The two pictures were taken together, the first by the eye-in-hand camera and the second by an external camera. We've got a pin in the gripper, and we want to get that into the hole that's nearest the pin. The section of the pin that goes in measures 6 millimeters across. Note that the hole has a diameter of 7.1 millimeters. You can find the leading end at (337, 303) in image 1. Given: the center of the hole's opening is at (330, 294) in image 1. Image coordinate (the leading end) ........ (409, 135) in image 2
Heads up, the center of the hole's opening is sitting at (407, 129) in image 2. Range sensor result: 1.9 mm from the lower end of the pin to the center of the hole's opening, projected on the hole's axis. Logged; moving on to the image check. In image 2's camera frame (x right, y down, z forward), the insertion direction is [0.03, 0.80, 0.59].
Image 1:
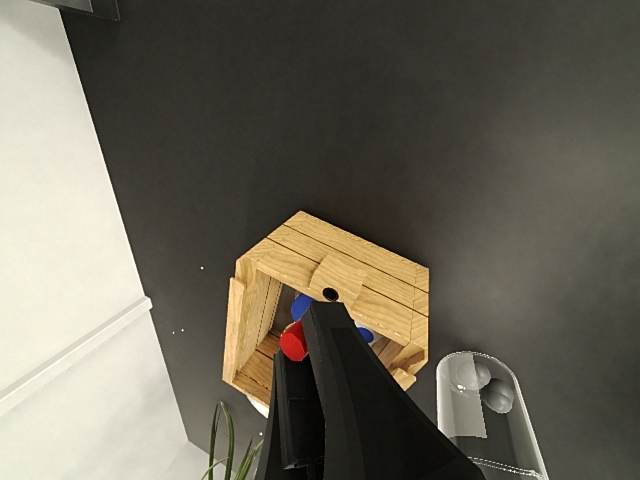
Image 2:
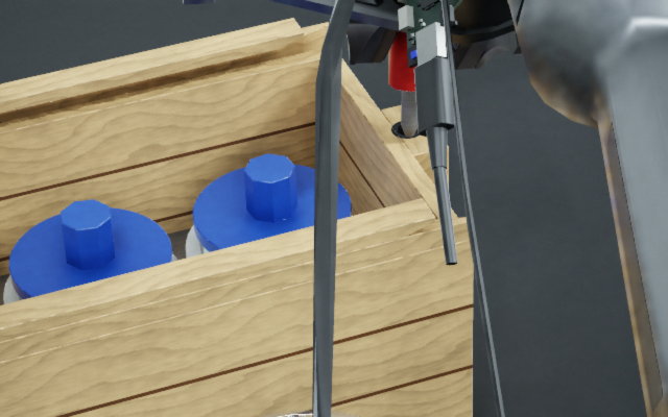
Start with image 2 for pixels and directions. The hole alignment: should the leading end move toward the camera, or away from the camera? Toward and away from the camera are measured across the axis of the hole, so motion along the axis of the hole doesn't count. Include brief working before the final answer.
Image 2: leading end at (409, 135), hole at (407, 129)
Image 1: leading end at (337, 303), hole at (330, 294)
Let g be the gap along the axis, d the offset away from image 2's camera, and s the offset to the right in image 2
s ≈ 0.7 mm
In image 2 it looks -2.2 mm out along the axis: 0.82 g + 0.57 d = -2.2
In image 1 it looks 6.5 mm across the axis (right is positive): -0.95 d + 0.32 s = 6.5
Solving: g = 1.9 mm, d = -6.6 mm
=> away
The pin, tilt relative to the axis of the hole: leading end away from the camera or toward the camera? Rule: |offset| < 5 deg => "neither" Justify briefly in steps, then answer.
If it were straight, the pin would be seen about 55° from end-on
It's seen about 71° from end-on
Its tail end leans 71 - 55 = 16° away from the camera, so its leading end points toward the camera
=> toward
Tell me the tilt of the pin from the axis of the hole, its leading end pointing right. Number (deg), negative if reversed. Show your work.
Leading end at (409, 135)
20 mm back along its center line: (410, 79)
If it were straight, that would be at (408, 86)
The difference has a component of 2.3 px right
At about 3.01 px/mm, that's 2.3 / 3.01 = 0.8 mm
Its tail end leans asin(0.8 / 20) = 2° that way, so its leading end points left
=> -2
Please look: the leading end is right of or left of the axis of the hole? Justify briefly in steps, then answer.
Leading end at (409, 135), hole at (407, 129)
Gap along the axis ≈ 1.9 mm
Pushed straight in, it lands at (409, 140)
Its miss has a component of 2.0 px right
Scale that way ≈ 2.95 px/mm
Offset = 2.0 / 2.95 = 0.7 mm
=> right
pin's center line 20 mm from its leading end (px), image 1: (320, 319)
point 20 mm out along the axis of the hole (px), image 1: (318, 317)
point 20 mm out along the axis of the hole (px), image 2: (406, 80)
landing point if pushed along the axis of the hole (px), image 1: (338, 301)
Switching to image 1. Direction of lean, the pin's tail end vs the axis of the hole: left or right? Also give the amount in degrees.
left, 13 deg
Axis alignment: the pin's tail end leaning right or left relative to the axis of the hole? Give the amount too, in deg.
left, 13 deg
